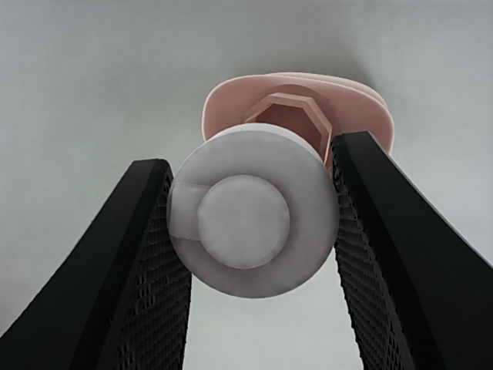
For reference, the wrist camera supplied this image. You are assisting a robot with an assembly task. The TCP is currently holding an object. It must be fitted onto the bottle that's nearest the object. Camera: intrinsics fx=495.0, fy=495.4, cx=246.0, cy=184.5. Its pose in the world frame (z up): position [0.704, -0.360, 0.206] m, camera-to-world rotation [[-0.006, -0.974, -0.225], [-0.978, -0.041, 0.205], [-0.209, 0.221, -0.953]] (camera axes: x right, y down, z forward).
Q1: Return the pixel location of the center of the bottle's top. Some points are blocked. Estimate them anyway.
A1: (280,144)
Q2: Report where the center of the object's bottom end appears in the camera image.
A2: (257,196)
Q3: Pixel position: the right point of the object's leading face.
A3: (331,198)
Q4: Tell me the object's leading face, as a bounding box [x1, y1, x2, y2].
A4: [184, 122, 331, 266]
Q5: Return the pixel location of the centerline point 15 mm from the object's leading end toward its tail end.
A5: (250,220)
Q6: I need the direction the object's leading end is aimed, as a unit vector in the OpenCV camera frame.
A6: [0.08, -0.20, 0.98]
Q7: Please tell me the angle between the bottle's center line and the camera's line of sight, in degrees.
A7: 11.6°
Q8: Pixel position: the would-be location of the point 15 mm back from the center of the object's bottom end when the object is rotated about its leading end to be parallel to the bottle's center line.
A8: (237,221)
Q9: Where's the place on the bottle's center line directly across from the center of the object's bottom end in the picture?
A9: (265,159)
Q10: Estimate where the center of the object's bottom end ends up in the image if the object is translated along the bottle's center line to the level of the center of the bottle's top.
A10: (273,175)
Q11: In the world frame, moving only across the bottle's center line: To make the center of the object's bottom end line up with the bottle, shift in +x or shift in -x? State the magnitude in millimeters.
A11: +x, 6.6 mm
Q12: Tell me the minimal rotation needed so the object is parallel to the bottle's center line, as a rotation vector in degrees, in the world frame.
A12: [-8, -1, 0]
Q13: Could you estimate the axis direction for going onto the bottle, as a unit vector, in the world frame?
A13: [0.00, 0.00, -1.00]
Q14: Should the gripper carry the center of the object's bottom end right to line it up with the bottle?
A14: Yes
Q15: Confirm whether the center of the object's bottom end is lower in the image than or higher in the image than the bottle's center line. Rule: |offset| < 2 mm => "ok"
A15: Lower
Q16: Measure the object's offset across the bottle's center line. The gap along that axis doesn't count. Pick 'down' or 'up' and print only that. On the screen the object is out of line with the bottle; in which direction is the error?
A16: down
